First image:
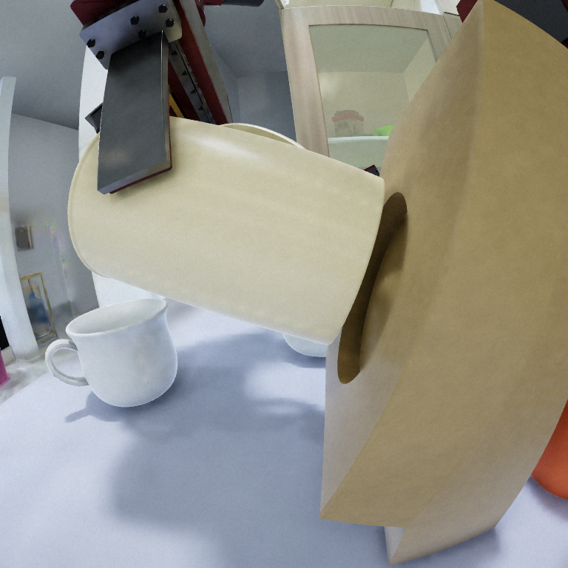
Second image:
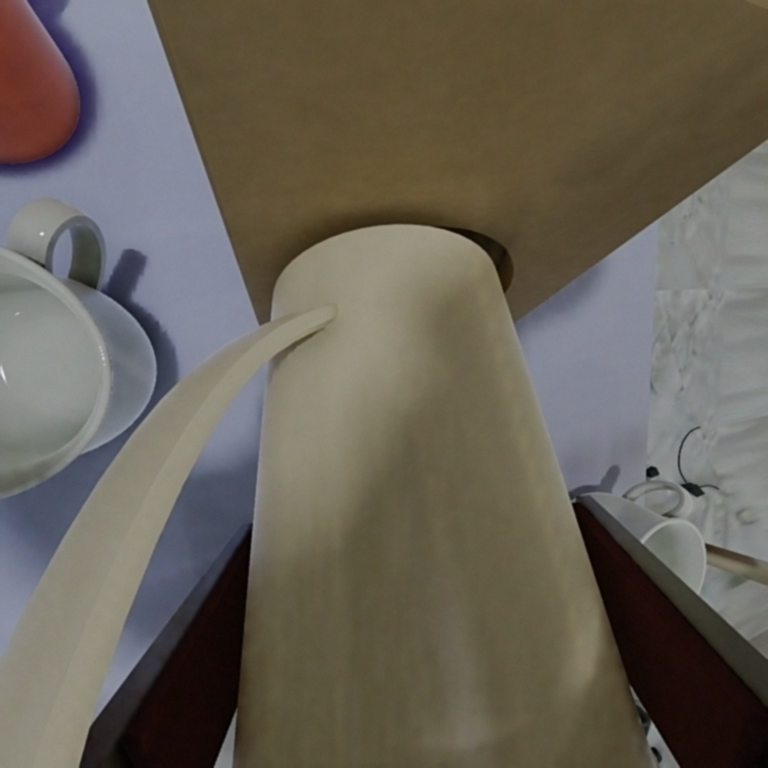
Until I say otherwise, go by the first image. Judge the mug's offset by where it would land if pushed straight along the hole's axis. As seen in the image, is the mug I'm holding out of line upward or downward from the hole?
upward
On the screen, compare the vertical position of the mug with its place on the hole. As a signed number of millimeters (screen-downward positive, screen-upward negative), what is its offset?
-8 mm
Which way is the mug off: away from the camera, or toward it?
away
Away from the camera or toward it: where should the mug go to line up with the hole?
Toward it
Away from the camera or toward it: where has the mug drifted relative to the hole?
Away from it
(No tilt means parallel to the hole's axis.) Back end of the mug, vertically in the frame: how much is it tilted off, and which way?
2°, up
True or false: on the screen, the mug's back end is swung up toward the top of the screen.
True
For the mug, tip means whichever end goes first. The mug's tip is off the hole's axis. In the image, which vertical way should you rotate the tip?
Up
